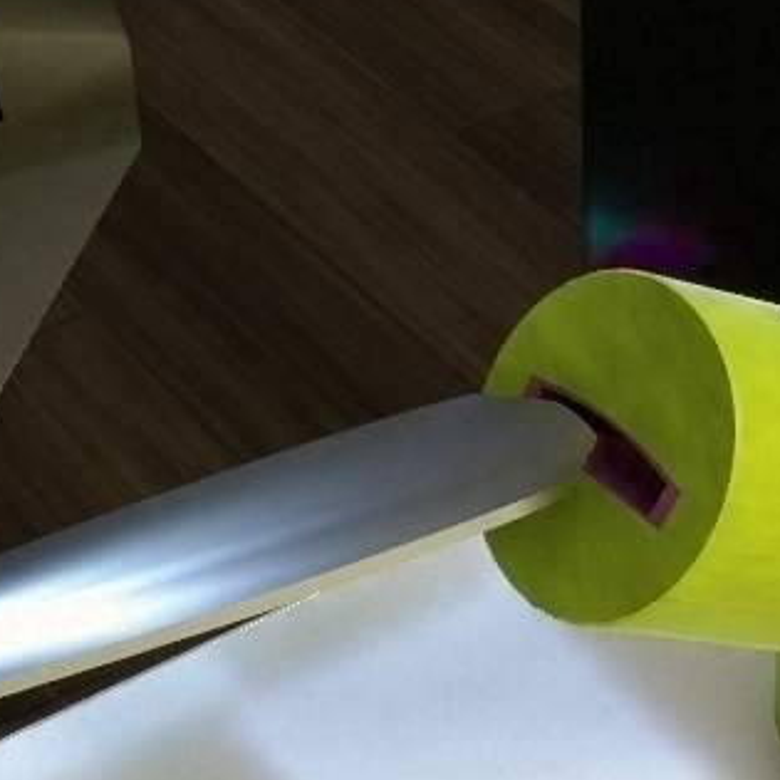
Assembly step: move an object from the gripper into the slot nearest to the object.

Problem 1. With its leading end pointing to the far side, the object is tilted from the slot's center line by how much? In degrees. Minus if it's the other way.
-9
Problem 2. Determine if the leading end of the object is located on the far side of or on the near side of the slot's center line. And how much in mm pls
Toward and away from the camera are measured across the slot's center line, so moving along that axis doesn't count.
0 mm
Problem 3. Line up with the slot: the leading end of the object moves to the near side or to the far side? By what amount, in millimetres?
0 mm
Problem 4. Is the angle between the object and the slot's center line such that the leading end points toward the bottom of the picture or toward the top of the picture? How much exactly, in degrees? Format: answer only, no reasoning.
up, 24°
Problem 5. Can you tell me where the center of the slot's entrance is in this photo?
[597, 445]
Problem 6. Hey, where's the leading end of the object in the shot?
[574, 423]
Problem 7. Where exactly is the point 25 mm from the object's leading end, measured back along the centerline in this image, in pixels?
[355, 499]
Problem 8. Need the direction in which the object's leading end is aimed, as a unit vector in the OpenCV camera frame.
[0.82, -0.21, 0.53]
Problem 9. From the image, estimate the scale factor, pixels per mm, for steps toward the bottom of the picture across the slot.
10.6
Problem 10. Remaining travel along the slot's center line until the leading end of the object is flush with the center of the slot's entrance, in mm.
4 mm
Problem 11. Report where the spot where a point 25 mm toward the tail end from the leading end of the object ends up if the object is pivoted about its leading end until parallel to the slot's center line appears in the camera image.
[383, 387]
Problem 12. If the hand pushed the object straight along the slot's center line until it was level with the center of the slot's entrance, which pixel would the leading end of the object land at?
[604, 429]
